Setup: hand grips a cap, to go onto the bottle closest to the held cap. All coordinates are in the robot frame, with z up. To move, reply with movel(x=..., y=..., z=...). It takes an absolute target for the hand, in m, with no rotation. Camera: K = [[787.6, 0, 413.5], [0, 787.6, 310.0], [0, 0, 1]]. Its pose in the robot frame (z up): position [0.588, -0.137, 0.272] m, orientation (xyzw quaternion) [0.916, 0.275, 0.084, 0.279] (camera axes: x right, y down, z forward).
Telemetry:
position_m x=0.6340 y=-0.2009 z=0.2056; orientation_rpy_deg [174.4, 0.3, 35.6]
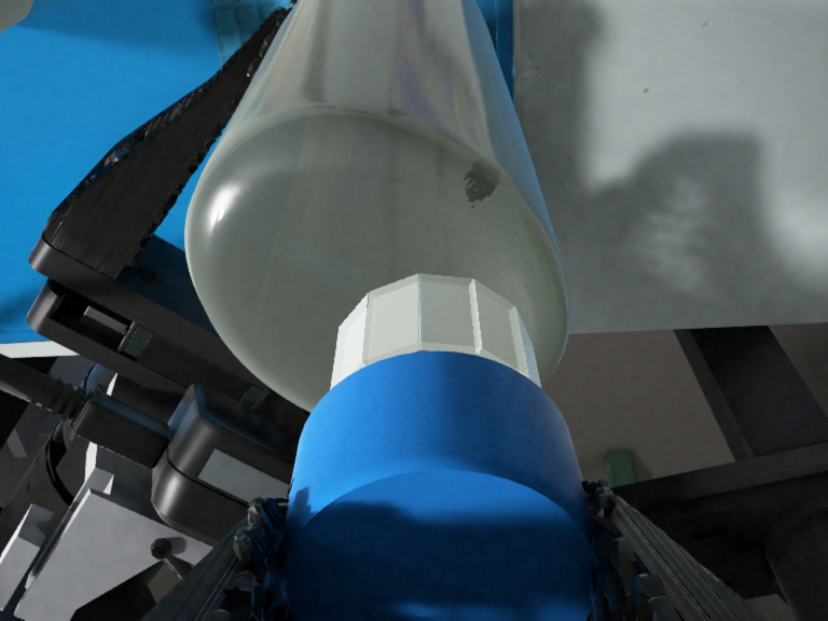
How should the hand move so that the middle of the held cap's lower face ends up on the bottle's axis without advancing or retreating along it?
movel(x=0.6341, y=-0.2007, z=0.2056)

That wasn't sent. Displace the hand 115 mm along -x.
movel(x=0.5190, y=-0.2009, z=0.2056)
